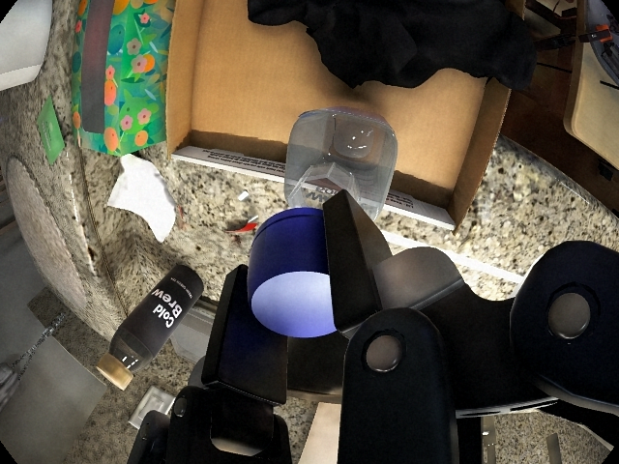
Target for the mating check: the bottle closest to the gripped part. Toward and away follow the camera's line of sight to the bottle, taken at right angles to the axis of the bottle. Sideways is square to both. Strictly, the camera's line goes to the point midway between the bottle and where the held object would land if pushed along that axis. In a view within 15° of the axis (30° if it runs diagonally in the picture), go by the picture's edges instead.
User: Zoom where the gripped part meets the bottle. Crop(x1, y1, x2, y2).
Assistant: crop(180, 110, 430, 360)
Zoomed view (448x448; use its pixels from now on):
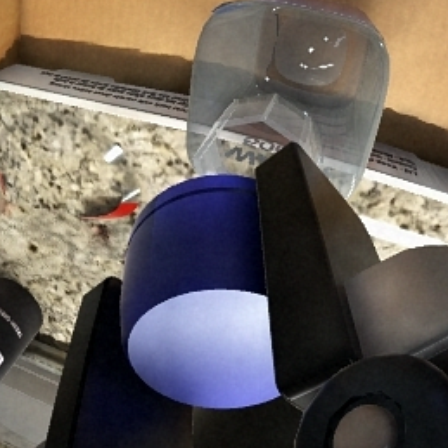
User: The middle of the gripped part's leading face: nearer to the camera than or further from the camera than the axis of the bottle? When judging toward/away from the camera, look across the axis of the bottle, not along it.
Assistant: Further
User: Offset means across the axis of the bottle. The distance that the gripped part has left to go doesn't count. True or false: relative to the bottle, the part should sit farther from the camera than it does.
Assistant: False
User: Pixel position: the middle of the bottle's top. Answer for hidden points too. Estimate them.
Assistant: [252, 173]
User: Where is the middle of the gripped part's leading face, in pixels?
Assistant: [222, 255]
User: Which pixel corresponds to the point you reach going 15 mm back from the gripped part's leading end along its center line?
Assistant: [221, 322]
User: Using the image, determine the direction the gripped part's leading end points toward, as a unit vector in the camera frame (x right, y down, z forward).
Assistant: [-0.01, -0.57, 0.82]
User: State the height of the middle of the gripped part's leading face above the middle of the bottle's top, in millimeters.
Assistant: 25.1
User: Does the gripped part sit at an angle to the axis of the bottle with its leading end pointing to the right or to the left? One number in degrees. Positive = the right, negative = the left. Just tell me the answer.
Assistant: -14
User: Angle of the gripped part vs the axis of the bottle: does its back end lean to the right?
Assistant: Yes
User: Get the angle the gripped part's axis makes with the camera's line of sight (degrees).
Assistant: 39
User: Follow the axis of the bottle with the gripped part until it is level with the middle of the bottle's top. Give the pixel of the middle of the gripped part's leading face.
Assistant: [251, 189]
